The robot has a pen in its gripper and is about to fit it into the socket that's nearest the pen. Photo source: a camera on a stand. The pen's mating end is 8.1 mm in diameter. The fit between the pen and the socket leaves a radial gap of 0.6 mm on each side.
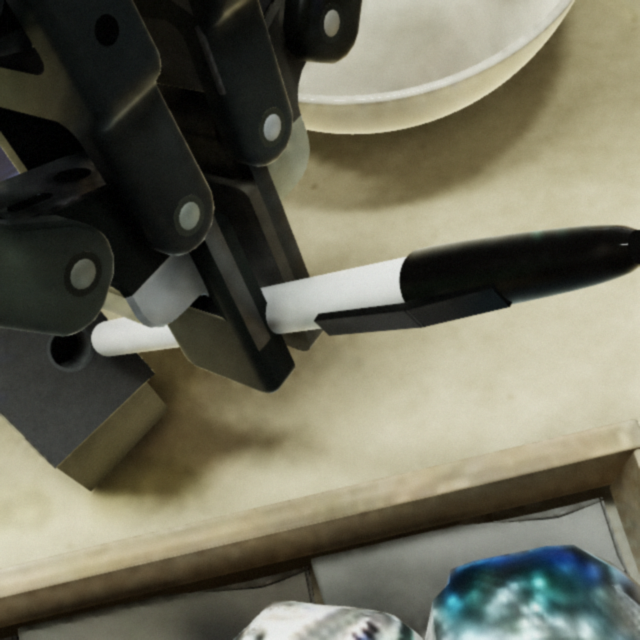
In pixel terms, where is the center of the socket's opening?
[70, 348]
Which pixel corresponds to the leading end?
[105, 339]
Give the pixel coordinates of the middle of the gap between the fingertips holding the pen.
[258, 345]
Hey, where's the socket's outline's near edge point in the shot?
[51, 342]
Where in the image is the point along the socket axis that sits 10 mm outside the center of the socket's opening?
[82, 352]
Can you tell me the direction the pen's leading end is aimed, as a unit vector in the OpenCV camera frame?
[-0.56, 0.08, 0.82]
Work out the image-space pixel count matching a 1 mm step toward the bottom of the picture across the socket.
4.3
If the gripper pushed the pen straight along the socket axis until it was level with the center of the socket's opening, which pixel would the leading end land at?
[101, 338]
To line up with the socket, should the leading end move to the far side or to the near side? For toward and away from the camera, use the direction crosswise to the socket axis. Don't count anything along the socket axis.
Near side
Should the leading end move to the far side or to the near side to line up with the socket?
Near side
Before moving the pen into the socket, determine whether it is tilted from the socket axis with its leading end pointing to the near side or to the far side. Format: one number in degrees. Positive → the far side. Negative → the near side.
-2.7
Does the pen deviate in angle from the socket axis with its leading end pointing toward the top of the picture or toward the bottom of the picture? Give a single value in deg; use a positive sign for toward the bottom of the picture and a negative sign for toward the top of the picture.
9.3
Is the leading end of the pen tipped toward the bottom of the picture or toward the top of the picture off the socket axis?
Down
